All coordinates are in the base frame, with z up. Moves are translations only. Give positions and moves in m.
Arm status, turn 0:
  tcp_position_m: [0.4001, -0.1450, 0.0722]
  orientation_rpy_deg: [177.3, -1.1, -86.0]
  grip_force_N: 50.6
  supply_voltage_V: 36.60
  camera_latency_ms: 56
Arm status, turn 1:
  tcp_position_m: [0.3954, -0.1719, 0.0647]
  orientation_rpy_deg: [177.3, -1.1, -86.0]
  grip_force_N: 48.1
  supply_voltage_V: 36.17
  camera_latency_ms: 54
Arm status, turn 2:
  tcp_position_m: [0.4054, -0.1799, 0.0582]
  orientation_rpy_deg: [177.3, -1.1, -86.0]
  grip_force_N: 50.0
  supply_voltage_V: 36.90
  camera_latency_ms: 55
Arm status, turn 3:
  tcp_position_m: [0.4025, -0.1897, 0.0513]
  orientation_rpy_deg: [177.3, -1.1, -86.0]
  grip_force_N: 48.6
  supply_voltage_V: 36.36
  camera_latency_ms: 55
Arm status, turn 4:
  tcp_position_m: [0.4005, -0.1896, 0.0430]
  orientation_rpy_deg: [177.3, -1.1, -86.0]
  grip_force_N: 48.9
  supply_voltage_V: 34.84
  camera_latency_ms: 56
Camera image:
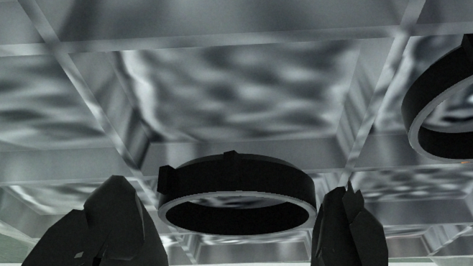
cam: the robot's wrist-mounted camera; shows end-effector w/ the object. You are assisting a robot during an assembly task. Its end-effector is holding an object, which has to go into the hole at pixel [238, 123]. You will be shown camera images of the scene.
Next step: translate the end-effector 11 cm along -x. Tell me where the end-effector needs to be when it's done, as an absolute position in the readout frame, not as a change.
[0.2905, -0.1896, 0.0430]
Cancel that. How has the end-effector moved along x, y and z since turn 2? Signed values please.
[-0.0049, -0.0097, -0.0152]
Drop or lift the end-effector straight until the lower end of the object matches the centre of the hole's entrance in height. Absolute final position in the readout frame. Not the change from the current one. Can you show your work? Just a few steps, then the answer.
Now at [0.4005, -0.1896, 0.0430]
Move by [0.0000, 0.0000, -0.0051]
x: 0.4005 + 0.0000 = 0.4005
y: -0.1896 + 0.0000 = -0.1896
z: 0.0430 - 0.0051 = 0.0379
Answer: [0.4005, -0.1896, 0.0379]
